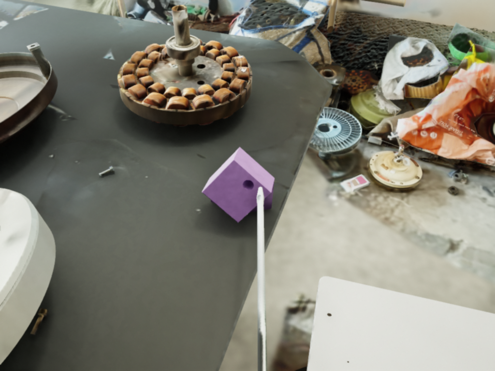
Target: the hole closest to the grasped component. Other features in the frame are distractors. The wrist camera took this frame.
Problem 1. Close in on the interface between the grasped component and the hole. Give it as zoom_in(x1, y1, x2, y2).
zoom_in(210, 170, 310, 270)
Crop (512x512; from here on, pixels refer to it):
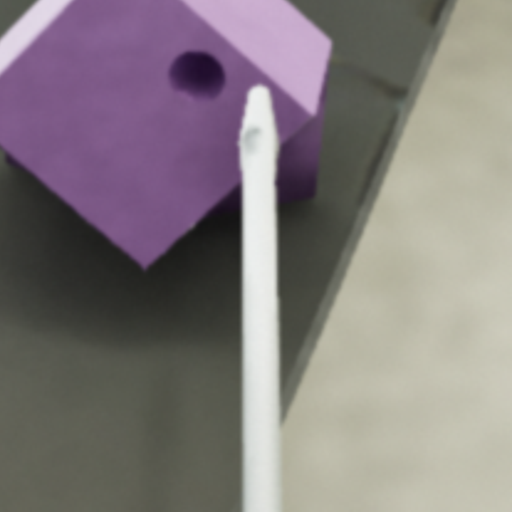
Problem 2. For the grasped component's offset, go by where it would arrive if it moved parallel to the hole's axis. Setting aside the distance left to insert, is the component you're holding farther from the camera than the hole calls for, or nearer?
Nearer
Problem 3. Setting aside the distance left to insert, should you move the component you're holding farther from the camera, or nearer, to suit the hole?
Farther
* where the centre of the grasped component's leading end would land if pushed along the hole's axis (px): (266, 68)
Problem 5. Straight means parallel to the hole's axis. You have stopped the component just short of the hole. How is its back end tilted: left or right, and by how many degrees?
Right, 11°
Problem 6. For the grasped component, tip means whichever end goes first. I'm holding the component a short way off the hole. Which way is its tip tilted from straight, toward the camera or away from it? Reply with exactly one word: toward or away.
toward
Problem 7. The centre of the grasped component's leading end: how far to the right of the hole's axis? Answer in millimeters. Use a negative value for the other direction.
9.6
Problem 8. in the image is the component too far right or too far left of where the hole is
too far right
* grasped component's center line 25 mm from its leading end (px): (260, 207)
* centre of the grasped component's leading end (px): (259, 93)
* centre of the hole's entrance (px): (196, 76)
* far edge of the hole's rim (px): (189, 101)
